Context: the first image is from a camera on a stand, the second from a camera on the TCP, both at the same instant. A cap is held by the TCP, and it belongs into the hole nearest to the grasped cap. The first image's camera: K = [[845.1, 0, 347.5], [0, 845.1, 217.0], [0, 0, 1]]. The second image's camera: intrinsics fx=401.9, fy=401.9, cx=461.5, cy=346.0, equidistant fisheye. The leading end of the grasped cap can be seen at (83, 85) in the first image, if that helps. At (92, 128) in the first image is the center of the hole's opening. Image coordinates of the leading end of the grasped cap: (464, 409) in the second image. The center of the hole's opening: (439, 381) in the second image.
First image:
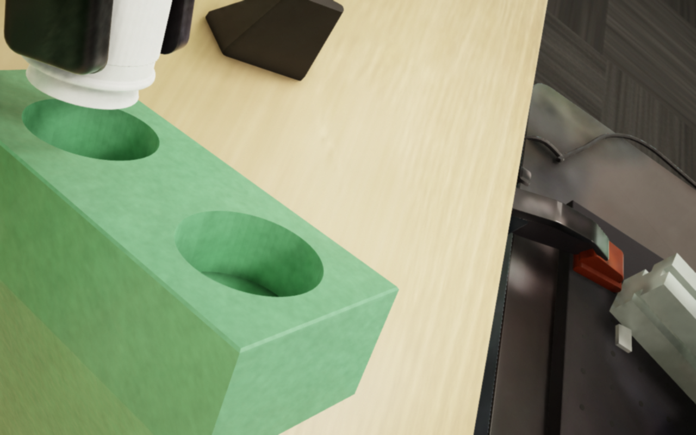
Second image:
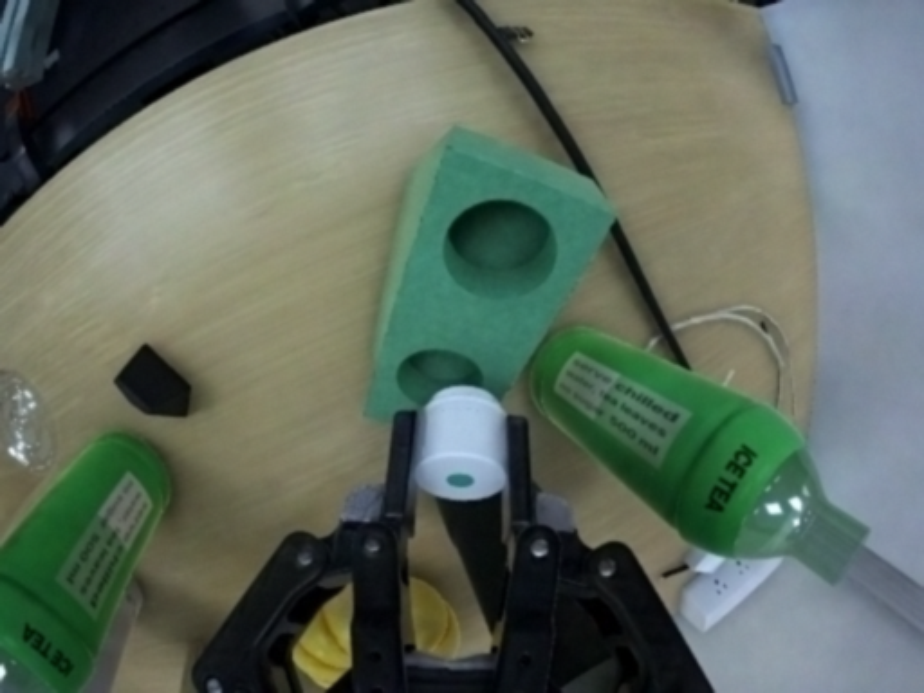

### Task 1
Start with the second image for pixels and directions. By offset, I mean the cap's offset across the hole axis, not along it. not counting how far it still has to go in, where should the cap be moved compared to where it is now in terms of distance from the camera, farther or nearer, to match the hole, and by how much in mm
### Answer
farther, 2.1 mm

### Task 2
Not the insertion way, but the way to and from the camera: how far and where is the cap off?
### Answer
2.1 mm too close to the camera

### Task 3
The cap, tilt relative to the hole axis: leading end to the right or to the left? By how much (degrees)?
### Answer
0°

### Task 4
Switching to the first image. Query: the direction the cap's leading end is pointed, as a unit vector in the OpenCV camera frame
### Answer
[-0.32, 0.85, 0.42]

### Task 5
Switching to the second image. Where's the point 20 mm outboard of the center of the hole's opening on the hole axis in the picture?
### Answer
(434, 423)

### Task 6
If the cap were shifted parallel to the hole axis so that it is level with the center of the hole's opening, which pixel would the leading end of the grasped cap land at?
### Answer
(466, 380)

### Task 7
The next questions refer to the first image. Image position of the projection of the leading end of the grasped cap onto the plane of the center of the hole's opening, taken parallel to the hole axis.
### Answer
(72, 139)
